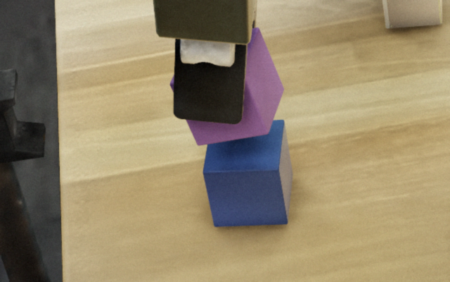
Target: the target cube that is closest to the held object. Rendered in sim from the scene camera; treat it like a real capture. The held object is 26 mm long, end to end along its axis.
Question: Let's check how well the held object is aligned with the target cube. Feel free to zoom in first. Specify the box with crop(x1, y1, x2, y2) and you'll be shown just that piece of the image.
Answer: crop(170, 40, 330, 200)
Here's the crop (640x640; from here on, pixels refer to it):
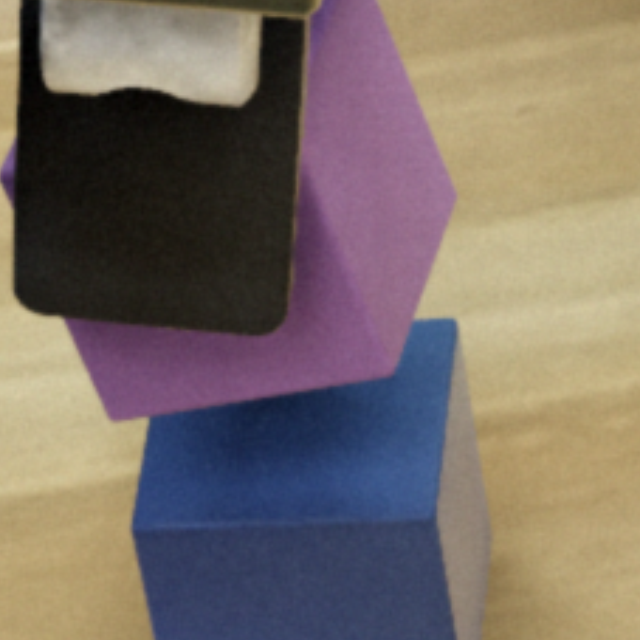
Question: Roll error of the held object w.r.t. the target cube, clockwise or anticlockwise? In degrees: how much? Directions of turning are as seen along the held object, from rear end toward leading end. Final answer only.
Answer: clockwise, 7 deg
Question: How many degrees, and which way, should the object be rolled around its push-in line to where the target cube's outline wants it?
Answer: 7° counterclockwise.
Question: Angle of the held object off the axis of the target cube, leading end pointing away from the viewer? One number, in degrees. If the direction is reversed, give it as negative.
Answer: -8
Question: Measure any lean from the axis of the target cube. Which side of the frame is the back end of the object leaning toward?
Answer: Left
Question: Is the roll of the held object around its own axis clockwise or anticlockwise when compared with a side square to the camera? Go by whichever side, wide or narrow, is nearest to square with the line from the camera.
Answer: clockwise
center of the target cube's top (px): [295, 419]
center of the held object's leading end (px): [286, 311]
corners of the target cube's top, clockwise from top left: [161, 326], [460, 313], [436, 516], [126, 528]
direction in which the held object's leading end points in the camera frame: [0.35, 0.79, 0.51]
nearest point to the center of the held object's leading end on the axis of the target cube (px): [276, 313]
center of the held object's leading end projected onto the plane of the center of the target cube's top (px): [306, 417]
